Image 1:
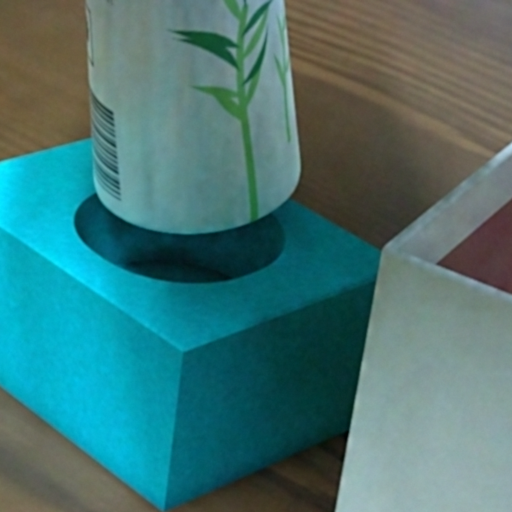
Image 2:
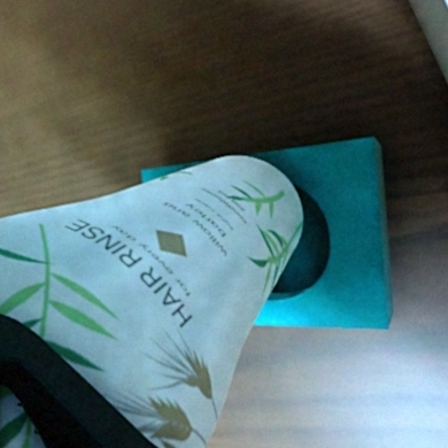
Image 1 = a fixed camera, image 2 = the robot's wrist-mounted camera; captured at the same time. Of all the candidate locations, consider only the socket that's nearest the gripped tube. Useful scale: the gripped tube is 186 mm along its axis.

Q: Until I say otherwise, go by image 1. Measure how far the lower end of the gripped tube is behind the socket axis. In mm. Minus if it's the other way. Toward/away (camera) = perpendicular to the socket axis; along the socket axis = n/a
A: 11.4
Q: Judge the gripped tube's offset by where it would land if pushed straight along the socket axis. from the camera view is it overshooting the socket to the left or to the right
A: to the right
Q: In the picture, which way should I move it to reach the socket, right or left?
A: left
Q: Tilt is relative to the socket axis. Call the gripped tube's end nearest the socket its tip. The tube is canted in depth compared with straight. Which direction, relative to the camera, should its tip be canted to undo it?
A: Toward the camera
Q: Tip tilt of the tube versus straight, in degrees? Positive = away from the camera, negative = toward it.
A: +7°
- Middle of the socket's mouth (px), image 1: [180, 227]
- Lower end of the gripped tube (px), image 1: [197, 179]
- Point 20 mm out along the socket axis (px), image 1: [188, 150]
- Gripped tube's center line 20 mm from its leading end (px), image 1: [192, 105]
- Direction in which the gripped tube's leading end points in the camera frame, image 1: [0.05, 0.80, 0.60]
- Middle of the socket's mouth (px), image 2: [260, 239]
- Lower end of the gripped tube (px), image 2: [237, 216]
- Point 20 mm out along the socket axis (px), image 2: [247, 241]
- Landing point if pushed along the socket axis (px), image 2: [242, 215]
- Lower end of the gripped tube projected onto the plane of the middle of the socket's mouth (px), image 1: [194, 207]
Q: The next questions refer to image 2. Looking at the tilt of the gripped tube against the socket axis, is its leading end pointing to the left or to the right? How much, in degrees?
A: 1 degree right
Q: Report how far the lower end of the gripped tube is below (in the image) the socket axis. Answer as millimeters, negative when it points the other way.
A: -9.3
